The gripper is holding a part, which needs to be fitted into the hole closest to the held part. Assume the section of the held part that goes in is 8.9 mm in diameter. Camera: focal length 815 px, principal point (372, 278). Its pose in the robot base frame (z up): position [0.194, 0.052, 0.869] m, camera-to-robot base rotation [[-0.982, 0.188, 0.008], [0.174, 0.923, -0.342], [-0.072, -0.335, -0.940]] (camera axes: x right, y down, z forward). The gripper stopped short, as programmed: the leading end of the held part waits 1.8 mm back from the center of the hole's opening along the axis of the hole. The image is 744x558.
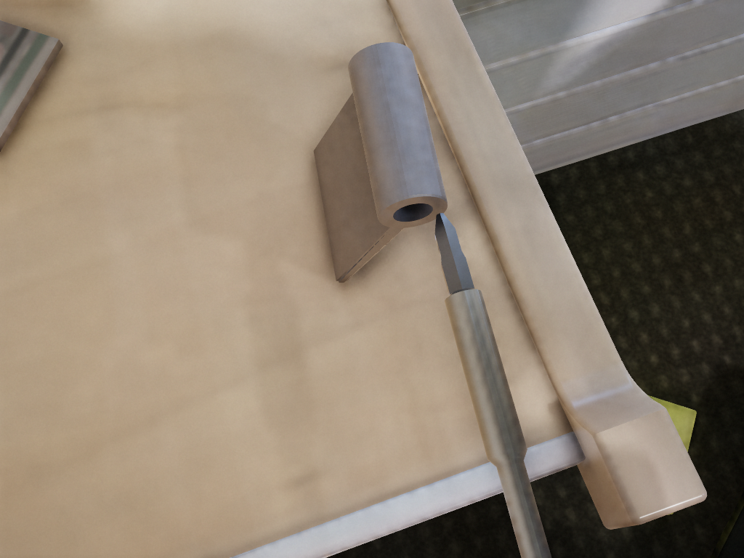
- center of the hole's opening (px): (413, 212)
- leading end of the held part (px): (439, 214)
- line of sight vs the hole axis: 66 degrees
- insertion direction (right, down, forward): [-0.18, -0.92, 0.34]
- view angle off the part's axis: 66 degrees
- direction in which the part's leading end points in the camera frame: [-0.22, -0.91, 0.35]
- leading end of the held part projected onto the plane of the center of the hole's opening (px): (438, 208)
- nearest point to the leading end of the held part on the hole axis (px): (414, 219)
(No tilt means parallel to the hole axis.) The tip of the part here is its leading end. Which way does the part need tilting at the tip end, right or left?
Right
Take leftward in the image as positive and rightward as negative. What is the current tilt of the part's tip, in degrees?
3°
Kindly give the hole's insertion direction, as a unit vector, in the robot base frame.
[0.00, -1.00, 0.00]
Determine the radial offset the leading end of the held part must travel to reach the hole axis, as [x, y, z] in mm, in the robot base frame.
[6.3, 0.0, 0.1]
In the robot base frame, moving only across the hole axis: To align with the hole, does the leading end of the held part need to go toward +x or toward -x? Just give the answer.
+x
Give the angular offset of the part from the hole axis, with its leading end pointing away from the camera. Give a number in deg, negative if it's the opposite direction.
0
